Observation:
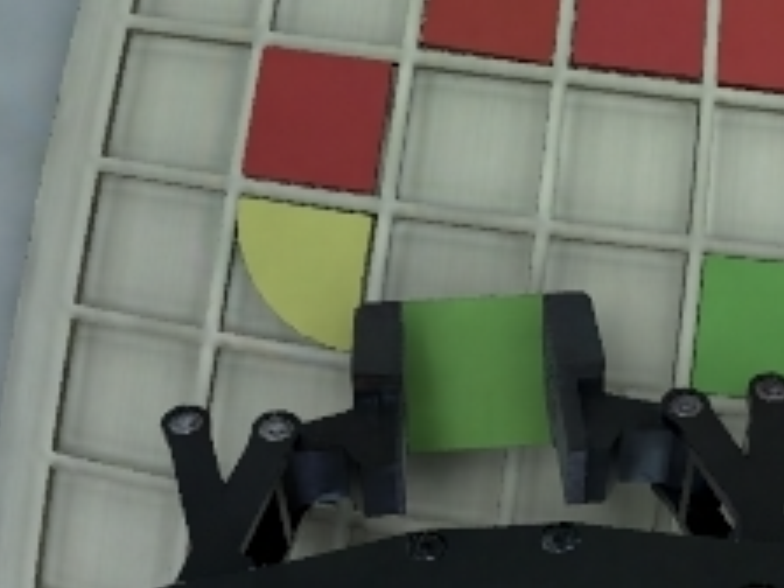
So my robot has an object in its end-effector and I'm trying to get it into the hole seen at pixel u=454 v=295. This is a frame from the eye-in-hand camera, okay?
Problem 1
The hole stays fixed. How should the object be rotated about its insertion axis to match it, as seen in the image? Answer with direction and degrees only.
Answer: clockwise 10.6 degrees

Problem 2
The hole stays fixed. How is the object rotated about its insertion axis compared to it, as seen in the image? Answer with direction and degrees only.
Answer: counterclockwise 10.6 degrees

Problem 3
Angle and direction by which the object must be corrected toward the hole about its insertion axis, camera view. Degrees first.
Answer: 10.6° clockwise

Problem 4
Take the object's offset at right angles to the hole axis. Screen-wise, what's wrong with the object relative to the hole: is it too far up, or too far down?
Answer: It's too far down on the screen.

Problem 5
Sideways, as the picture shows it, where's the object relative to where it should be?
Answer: Too far right
